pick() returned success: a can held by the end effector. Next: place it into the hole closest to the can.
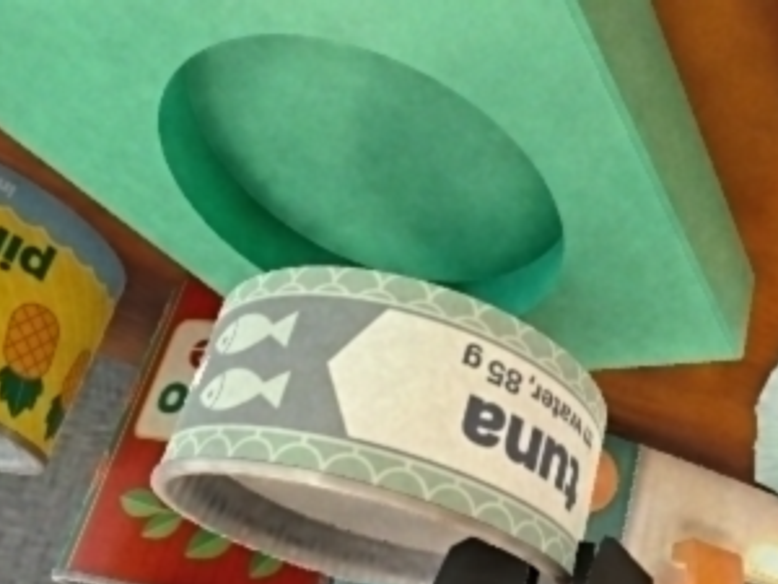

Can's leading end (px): [414, 385]
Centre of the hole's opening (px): [364, 218]
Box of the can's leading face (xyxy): [223, 263, 606, 464]
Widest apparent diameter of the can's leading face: 400 px
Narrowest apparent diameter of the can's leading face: 169 px
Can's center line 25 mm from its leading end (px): [374, 524]
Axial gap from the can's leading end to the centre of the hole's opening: 22.7 mm
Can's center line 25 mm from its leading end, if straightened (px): [373, 523]
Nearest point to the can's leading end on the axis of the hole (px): [324, 336]
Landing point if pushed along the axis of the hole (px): [447, 273]
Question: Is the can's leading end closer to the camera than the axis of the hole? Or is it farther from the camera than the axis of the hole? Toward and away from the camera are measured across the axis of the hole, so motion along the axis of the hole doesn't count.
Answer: Farther
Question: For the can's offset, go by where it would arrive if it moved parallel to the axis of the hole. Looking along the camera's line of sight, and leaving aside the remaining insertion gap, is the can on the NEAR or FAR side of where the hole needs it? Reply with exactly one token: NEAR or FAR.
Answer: FAR
